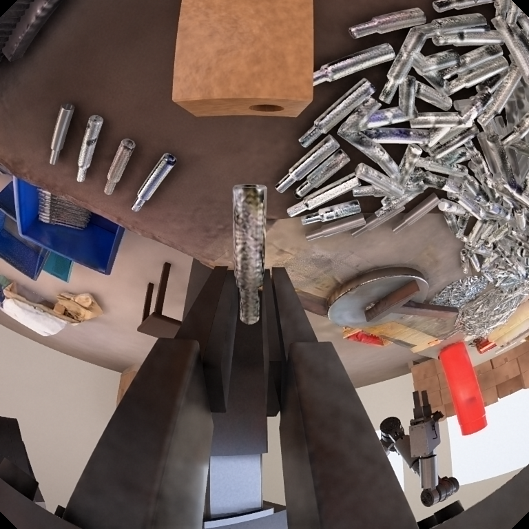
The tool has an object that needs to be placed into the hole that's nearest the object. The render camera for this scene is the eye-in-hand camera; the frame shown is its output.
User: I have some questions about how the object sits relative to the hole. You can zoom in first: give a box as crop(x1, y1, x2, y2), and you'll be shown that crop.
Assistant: crop(70, 30, 340, 300)
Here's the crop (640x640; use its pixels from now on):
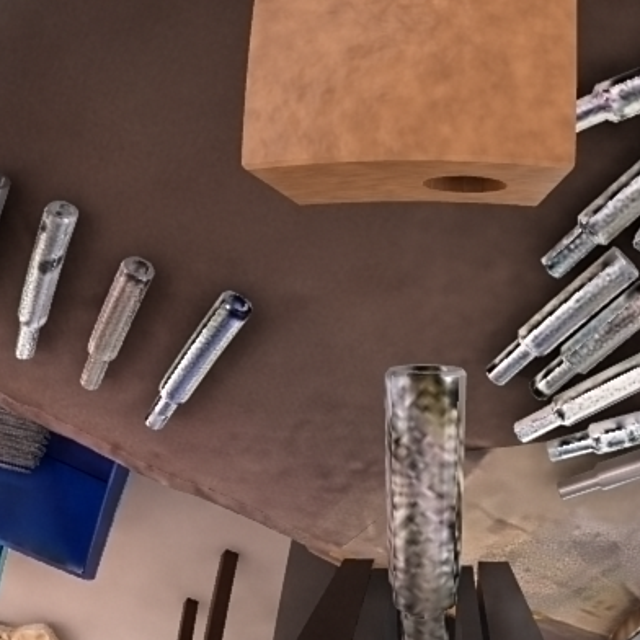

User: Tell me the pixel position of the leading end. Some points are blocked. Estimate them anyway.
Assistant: [425, 368]

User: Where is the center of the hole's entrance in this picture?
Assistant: [464, 184]

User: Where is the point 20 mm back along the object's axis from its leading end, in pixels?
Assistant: [424, 536]

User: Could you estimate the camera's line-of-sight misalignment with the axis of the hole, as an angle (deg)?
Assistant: 78

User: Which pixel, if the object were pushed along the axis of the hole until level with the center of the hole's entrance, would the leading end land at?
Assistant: [430, 175]

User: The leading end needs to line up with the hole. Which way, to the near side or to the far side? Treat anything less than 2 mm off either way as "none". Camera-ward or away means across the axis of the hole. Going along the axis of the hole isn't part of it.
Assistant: Far side

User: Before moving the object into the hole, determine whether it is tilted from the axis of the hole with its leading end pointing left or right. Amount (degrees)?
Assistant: 0 degrees

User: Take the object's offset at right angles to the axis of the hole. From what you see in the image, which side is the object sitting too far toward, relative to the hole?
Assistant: The left

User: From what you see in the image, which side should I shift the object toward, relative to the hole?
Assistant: The right
